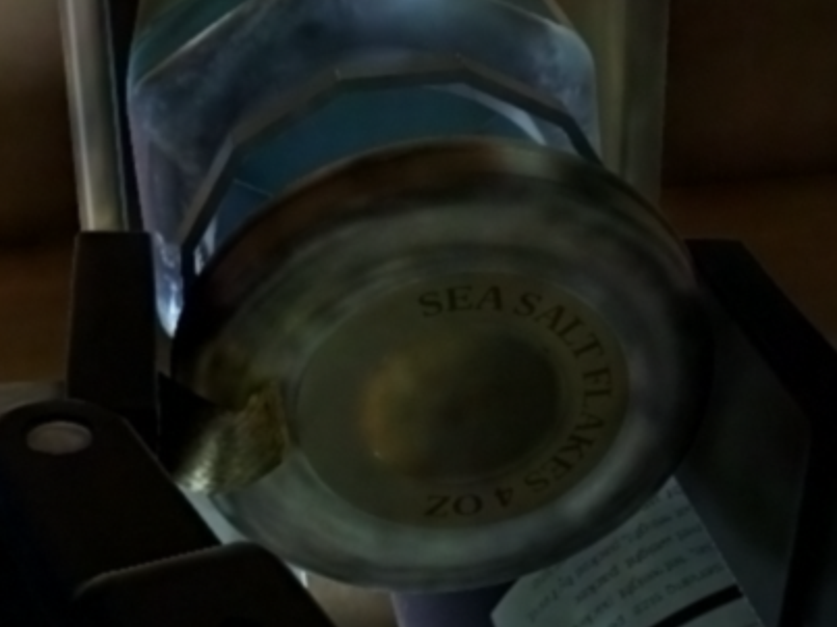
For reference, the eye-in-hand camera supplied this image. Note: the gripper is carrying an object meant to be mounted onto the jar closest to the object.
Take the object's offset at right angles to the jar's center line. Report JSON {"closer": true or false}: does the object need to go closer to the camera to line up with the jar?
{"closer": true}

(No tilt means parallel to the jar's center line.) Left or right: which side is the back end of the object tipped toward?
Left

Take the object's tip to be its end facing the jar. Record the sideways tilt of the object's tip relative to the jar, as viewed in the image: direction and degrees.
Right, 4°

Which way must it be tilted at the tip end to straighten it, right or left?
left

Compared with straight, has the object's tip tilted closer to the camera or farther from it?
Closer to the camera.

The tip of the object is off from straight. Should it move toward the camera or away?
away
